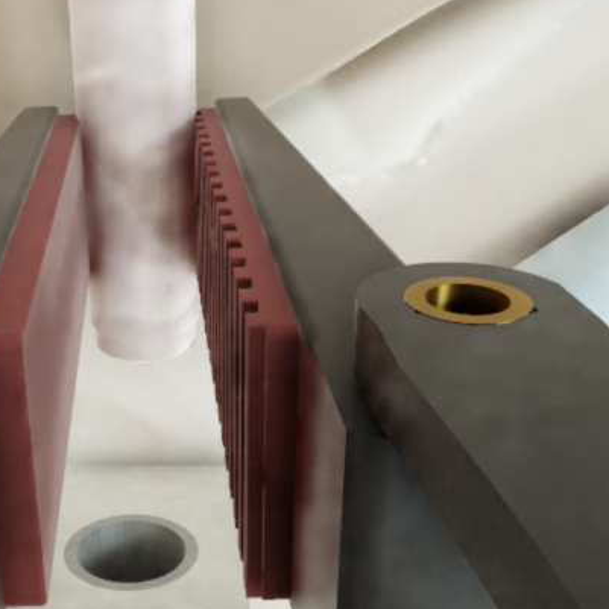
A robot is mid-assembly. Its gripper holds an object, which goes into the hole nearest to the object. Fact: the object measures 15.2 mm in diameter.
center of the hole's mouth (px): [131, 550]
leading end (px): [145, 339]
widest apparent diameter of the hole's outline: 109 px
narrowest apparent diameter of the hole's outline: 62 px
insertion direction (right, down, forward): [0.04, 0.94, 0.34]
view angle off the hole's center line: 57°
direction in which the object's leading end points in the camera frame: [0.05, 0.90, 0.43]
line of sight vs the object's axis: 63°

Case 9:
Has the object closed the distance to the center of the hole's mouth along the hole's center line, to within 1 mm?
no
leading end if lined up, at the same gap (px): [121, 340]
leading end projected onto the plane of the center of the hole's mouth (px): [152, 550]

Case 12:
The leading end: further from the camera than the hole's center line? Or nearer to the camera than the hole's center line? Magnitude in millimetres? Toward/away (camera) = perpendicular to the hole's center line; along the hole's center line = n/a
nearer, 0.3 mm

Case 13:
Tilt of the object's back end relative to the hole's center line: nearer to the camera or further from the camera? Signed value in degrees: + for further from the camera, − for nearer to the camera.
-6

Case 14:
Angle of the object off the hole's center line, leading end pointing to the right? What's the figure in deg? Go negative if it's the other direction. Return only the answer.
0

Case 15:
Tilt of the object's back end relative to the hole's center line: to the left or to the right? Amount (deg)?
0°
